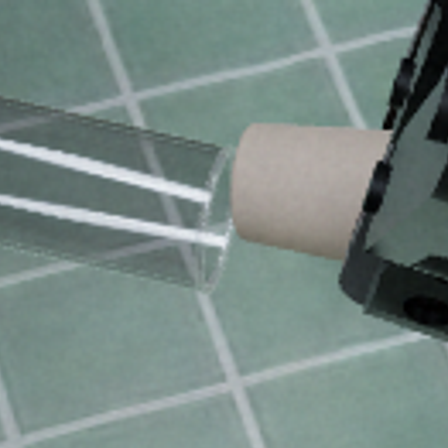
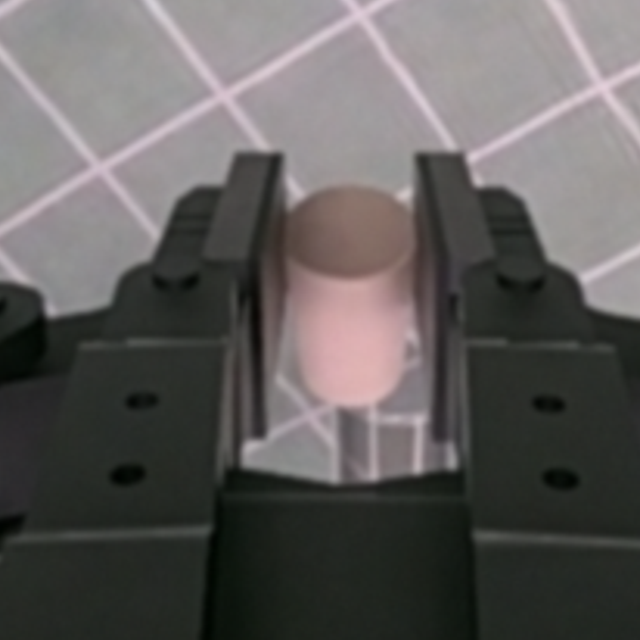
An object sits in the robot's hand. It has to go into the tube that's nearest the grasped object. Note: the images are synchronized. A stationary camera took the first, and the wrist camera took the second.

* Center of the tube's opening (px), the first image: [222, 222]
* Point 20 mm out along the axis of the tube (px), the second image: [396, 263]
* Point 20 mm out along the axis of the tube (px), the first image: [366, 254]
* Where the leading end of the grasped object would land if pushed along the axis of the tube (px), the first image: [234, 179]
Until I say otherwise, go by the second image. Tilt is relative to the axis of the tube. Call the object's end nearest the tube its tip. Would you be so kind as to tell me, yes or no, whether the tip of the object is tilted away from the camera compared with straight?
Yes
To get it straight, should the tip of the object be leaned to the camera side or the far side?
Lean it 8° to the camera side.
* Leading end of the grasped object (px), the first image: [246, 182]
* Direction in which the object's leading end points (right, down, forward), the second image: [0.03, 0.83, 0.56]
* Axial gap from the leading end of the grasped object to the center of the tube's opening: 2 mm
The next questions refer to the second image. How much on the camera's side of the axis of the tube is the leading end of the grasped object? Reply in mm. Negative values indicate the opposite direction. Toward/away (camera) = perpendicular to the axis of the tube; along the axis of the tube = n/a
+1
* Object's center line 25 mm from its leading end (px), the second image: [349, 244]
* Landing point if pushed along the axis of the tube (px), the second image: [351, 375]
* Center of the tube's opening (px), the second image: [395, 372]
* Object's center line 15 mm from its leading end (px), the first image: [353, 196]
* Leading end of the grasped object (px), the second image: [351, 366]
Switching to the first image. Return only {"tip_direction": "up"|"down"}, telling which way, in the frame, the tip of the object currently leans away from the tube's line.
{"tip_direction": "down"}
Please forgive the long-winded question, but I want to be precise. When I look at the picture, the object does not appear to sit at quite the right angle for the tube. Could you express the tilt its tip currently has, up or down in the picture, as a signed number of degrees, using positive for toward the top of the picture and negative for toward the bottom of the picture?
-5°
